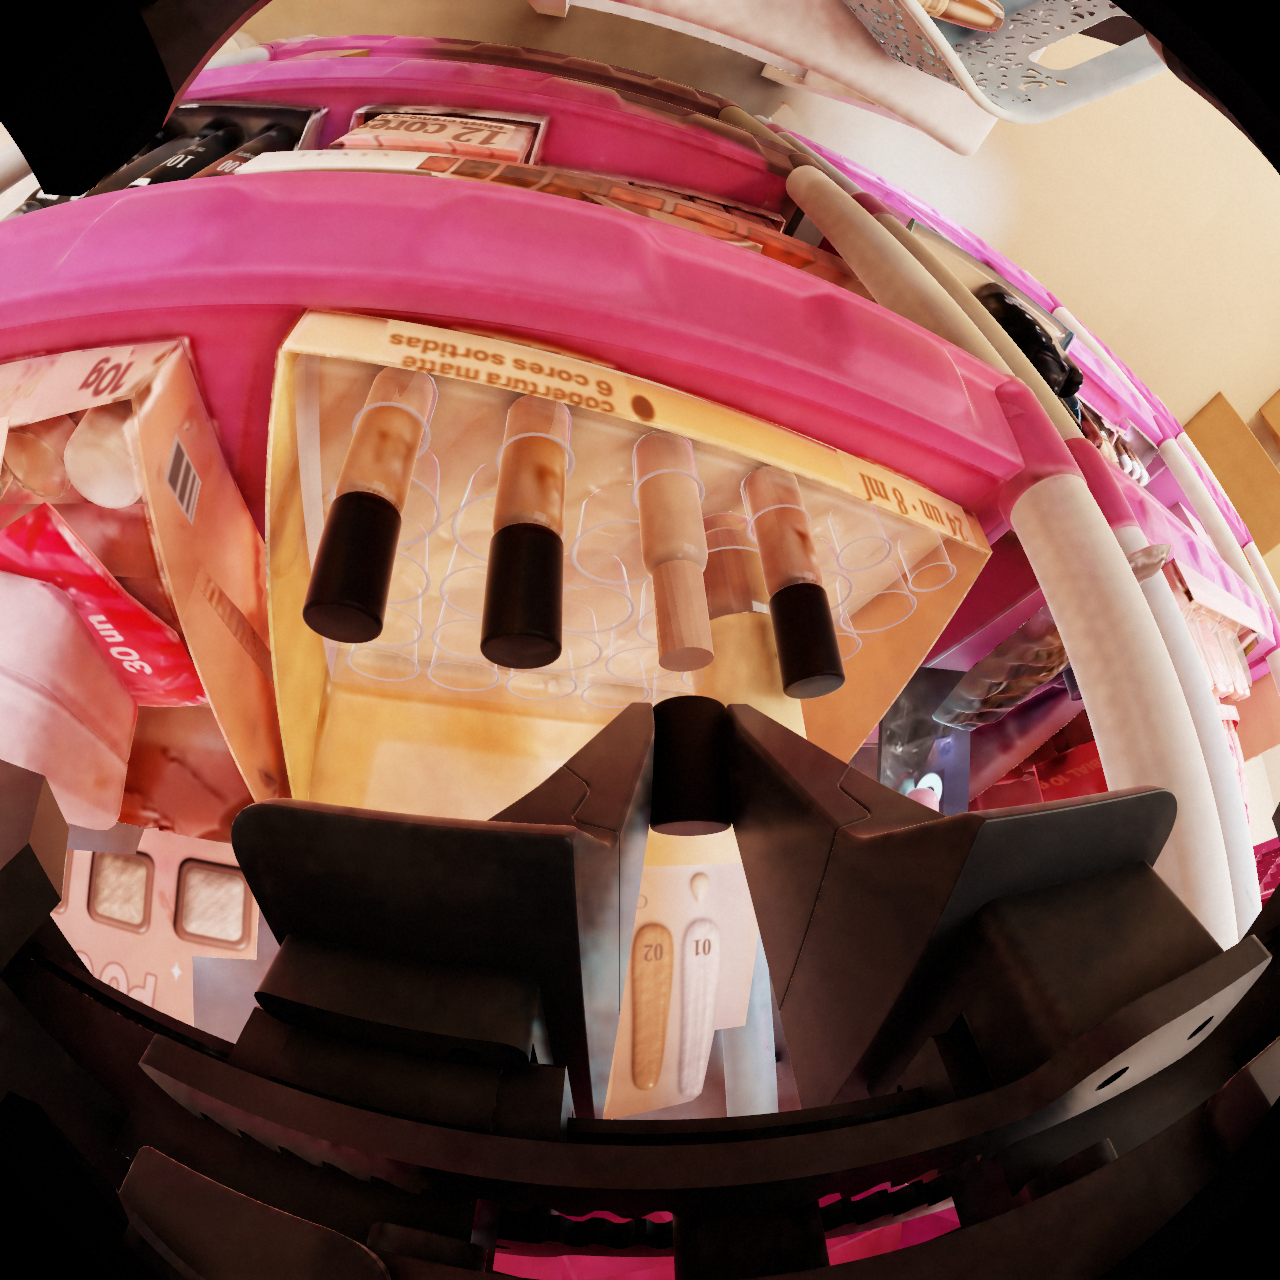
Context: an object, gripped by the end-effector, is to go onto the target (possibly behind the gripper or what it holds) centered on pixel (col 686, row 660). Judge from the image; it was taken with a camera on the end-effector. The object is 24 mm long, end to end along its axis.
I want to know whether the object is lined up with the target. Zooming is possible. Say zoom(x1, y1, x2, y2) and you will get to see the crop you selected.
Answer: zoom(570, 600, 870, 900)
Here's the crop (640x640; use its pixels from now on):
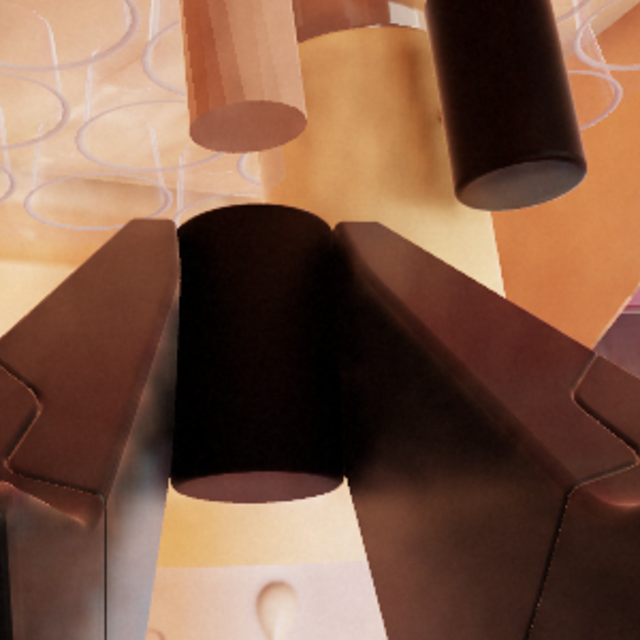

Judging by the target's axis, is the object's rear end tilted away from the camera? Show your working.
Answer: Leading end at (253, 234)
20 mm back along its center line: (258, 447)
If it were straight, that would be at (273, 449)
The difference has a component of 2.3 px toward the camera
At about 2.1 px/mm, that's 2.3 / 2.1 = 1.1 mm
Its rear end leans asin(1.1 / 20) = 3° that way, so its leading end points away from the camera
=> no

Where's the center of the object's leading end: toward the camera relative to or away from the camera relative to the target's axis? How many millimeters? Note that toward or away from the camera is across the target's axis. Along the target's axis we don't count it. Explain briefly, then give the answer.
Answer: Leading end at (253, 234), target at (247, 128)
Gap along the axis ≈ 9.4 mm
Pushed straight on, it lands at (244, 142)
Its miss has a component of 13.6 px away from the camera
Scale that way ≈ 4.57 px/mm
Offset = 13.6 / 4.57 = 3.0 mm
=> away, 3.0 mm

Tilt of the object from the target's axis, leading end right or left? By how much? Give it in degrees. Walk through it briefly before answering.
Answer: Leading end at (253, 234)
20 mm back along its center line: (258, 447)
If it were straight, that would be at (273, 449)
The difference has a component of 15.1 px left
At about 11.71 px/mm, that's 15.1 / 11.71 = 1.3 mm
Its rear end leans asin(1.3 / 20) = 4° that way, so its leading end points right
=> right, 4°
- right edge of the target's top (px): (307, 121)
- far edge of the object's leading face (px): (256, 264)
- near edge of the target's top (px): (245, 101)
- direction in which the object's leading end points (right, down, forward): [0.01, -0.86, 0.51]
